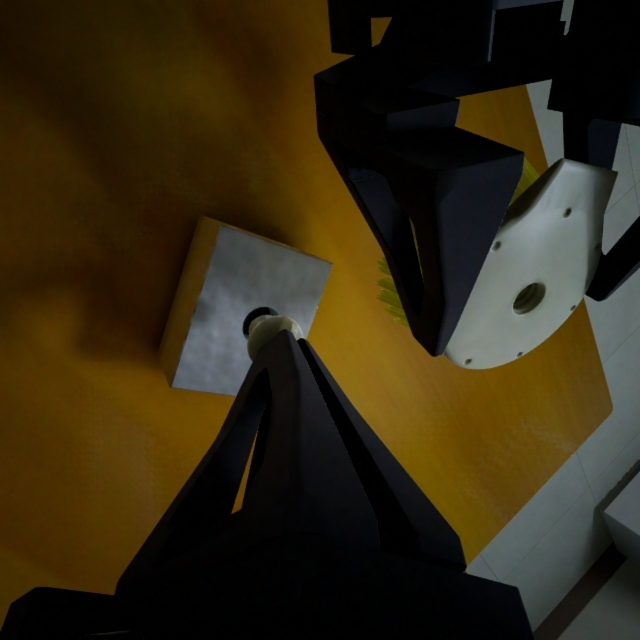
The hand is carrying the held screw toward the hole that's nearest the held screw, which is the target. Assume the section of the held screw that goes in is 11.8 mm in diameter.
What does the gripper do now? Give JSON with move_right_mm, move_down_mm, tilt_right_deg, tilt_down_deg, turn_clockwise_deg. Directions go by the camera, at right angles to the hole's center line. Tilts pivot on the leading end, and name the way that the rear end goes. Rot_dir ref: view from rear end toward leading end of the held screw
{"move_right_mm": 5.8, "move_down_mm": 6.4, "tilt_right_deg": 2, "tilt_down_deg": -2, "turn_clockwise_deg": 0}
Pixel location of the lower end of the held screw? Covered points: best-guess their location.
(263, 328)
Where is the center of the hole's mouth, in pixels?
(262, 326)
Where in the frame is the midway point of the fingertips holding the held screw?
(283, 343)
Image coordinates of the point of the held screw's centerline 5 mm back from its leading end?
(267, 333)
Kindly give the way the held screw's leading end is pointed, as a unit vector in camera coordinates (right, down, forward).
[-0.41, -0.34, 0.85]
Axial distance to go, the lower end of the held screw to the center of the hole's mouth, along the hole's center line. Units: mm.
18.8 mm
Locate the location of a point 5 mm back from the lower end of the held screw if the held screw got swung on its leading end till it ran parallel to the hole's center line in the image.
(267, 332)
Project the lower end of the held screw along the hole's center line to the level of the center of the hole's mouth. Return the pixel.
(248, 313)
